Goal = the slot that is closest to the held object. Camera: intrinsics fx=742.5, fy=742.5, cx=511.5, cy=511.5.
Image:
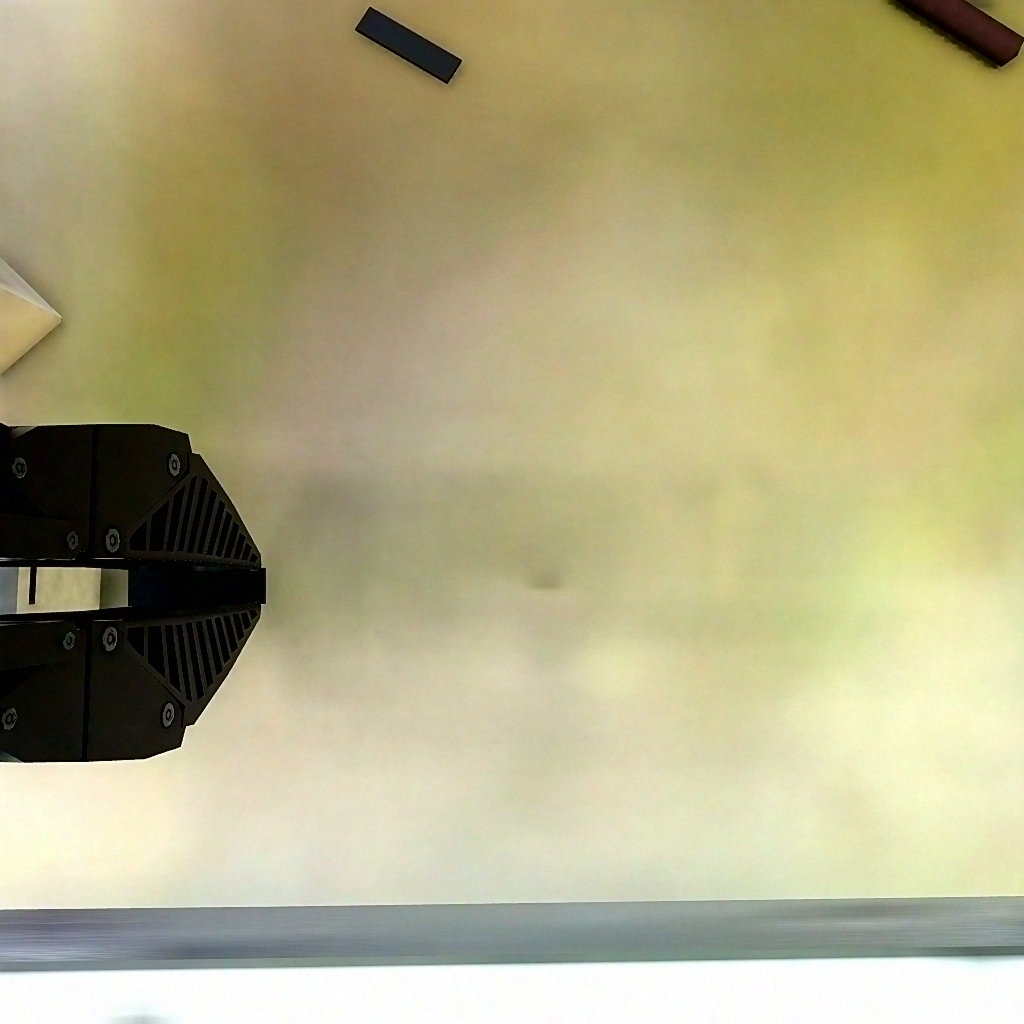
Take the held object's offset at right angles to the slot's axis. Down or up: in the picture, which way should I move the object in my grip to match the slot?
up

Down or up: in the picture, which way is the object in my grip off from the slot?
down

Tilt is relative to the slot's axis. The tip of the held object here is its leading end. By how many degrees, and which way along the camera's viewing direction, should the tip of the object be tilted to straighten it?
3° toward the camera

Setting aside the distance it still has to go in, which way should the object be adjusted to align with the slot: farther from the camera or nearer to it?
Farther

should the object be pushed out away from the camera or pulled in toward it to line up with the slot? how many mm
pushed out away from the camera, 4 mm

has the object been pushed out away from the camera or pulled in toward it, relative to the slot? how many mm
pulled in toward the camera, 4 mm
